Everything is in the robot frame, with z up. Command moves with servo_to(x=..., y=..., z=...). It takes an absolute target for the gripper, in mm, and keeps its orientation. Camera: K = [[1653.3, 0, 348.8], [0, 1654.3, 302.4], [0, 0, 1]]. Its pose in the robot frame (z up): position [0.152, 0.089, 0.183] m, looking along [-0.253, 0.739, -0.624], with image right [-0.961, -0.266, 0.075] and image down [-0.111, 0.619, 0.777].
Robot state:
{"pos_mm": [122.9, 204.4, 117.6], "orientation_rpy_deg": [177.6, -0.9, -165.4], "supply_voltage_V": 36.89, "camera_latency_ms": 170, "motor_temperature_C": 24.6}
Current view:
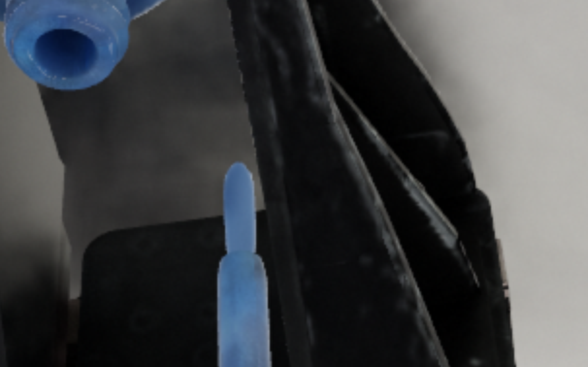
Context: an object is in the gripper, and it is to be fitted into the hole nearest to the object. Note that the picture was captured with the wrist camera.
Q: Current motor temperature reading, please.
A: 24.6 C

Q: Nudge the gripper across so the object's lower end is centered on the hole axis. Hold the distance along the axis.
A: servo_to(x=141.7, y=199.9, z=117.6)
